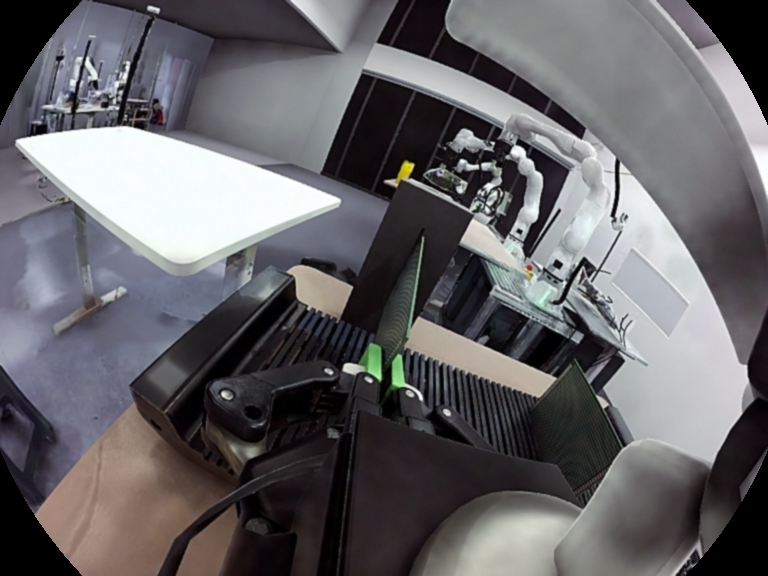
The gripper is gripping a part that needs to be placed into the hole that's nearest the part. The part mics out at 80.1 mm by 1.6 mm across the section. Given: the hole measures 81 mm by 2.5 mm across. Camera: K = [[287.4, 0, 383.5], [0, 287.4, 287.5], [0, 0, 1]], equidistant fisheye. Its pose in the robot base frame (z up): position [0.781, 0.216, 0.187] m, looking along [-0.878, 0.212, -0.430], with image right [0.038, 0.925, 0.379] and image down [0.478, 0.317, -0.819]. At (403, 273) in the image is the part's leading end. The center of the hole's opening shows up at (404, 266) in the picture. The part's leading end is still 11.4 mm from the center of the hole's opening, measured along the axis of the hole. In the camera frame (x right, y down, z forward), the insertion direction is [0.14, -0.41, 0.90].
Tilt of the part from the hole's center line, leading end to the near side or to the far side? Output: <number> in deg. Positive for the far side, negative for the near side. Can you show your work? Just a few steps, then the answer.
If it were straight, the part would be seen about 22° from end-on
It's seen about 31° from end-on
Its rear end leans 31 - 22 = 9° to the far side, so its leading end points to the near side
Final answer: -9

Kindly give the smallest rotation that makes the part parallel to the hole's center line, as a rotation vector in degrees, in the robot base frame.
[-2, -9, -1]

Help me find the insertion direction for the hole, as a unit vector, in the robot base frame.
[-0.98, 0.19, 0.00]

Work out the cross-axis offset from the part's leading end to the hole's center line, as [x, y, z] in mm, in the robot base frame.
[-0.1, -0.3, 1.9]

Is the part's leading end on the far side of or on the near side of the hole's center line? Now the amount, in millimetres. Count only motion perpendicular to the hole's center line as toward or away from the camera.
1.9 mm to the far side

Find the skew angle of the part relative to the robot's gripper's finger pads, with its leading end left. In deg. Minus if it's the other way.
-2
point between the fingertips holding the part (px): (379, 362)
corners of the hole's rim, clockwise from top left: (422, 227), (425, 228), (388, 302), (386, 301)
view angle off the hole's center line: 20°
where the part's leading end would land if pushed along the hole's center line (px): (404, 268)
